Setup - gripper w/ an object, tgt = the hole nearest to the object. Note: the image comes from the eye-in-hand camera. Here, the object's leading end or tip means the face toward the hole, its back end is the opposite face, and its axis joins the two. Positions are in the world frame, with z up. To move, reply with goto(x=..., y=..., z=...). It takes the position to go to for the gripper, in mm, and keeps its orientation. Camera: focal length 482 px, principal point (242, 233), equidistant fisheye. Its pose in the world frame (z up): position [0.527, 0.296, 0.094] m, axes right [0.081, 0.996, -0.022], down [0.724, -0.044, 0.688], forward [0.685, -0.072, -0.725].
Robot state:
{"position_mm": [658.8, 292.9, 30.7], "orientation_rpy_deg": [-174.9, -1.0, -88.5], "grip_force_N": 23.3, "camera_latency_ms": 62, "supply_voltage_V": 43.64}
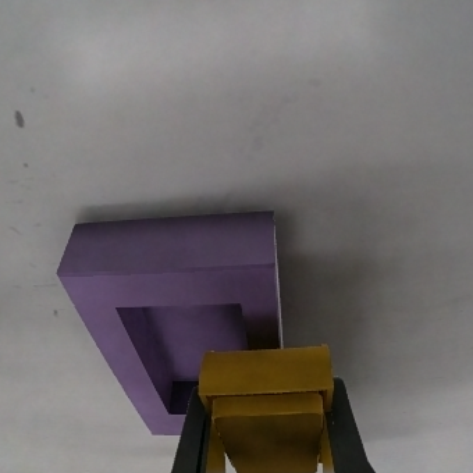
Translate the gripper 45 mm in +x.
goto(x=703.8, y=292.9, z=30.7)
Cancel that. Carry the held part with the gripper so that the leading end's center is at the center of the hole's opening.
goto(x=654.8, y=270.4, z=29.4)
